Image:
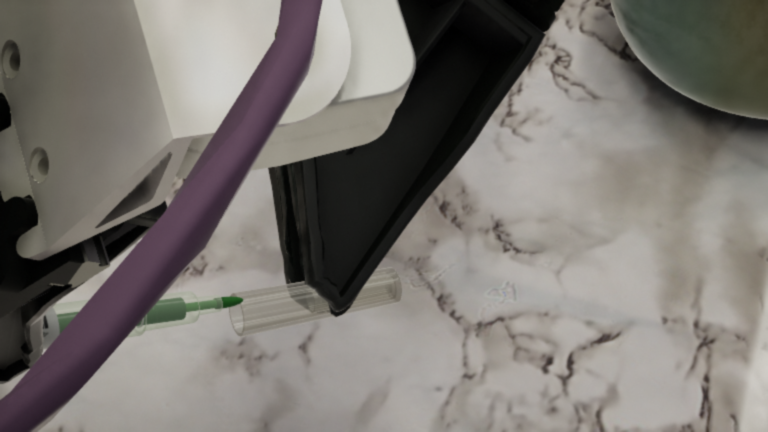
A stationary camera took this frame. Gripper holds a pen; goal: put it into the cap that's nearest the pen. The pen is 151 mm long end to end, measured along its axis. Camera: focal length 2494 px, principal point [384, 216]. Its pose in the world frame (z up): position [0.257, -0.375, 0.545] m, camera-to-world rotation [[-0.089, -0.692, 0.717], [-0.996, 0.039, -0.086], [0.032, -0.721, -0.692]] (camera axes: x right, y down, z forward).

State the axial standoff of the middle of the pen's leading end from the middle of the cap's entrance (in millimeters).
0.2 mm

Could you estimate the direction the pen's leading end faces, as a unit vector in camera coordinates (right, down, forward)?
[0.86, -0.11, 0.50]

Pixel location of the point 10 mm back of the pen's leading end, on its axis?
[204, 305]

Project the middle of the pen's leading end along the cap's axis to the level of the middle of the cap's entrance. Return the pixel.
[244, 299]

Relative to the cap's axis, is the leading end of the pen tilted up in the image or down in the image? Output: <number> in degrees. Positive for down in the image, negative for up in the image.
3

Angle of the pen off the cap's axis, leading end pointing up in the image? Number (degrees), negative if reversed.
-3

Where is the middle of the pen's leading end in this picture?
[243, 299]

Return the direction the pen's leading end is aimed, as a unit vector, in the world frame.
[0.36, -0.90, -0.25]

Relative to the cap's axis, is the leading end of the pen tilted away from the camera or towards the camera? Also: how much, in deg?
Away, 8°

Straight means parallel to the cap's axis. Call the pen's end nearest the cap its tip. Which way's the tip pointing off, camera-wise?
Away from the camera.

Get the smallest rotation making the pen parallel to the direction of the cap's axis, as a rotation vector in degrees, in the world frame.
[-7, -2, -4]

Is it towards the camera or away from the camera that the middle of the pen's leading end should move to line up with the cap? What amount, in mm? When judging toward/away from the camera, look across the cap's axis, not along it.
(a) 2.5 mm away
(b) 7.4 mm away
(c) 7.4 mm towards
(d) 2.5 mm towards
b

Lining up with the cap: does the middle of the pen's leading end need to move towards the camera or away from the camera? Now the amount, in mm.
Away, 7.4 mm

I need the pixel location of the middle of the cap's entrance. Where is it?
[236, 315]

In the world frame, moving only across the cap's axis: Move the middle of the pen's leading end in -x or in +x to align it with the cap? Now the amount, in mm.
+x, 2.4 mm

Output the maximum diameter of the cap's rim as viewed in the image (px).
36 px

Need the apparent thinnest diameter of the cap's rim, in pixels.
12 px

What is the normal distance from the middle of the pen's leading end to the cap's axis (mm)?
8.0 mm
